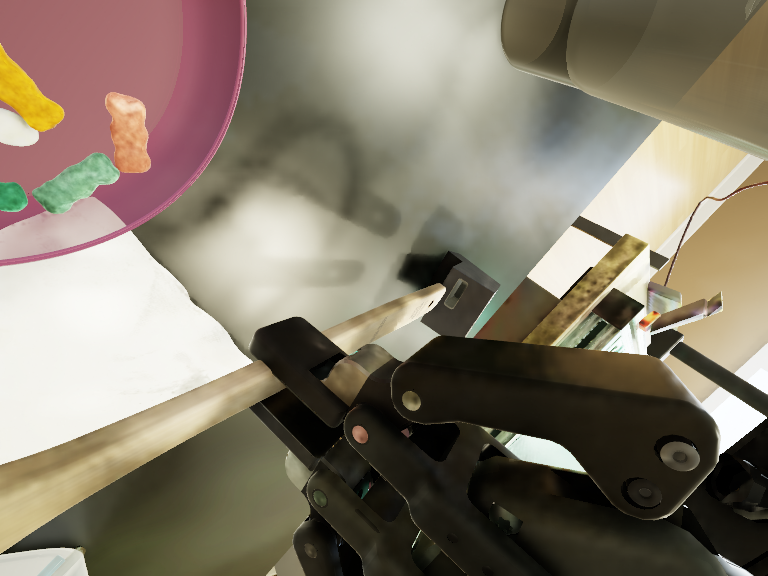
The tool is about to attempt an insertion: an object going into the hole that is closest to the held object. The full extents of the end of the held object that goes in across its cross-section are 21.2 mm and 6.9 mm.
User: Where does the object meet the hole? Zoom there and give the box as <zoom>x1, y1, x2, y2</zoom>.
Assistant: <zoom>370, 230, 500, 360</zoom>
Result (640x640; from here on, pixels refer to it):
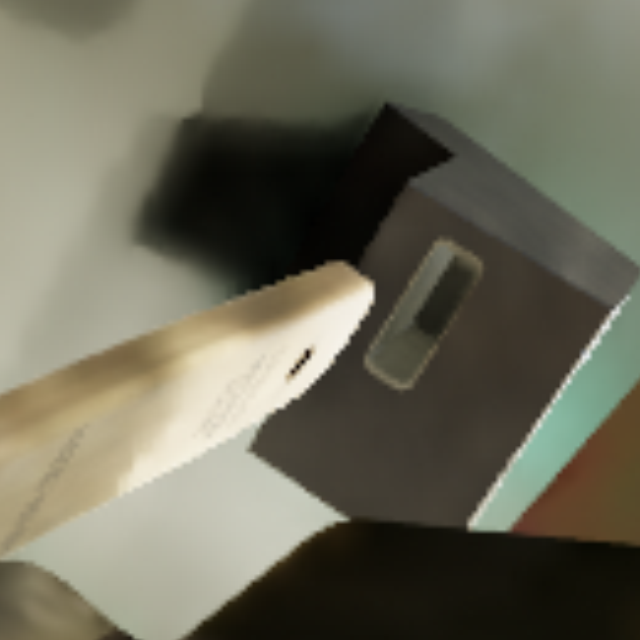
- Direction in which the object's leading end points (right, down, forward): [0.47, -0.16, 0.87]

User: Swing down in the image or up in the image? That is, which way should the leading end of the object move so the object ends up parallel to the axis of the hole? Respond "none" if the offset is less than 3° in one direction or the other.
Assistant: none
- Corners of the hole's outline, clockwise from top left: (438, 242), (482, 269), (407, 388), (365, 360)
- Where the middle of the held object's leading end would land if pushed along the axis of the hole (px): (370, 294)
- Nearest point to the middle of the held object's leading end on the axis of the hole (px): (389, 343)
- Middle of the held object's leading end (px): (334, 320)

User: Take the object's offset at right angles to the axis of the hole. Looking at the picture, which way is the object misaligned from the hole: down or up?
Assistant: Up

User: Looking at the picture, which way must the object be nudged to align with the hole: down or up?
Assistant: Down
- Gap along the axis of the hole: 2.0 cm
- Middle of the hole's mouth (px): (423, 316)

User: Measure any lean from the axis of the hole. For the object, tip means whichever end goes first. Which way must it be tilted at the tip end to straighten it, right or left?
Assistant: left

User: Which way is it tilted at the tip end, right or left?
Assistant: right
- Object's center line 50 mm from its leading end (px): (187, 394)
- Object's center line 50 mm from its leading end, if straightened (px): (214, 402)
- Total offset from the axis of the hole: 0.8 cm
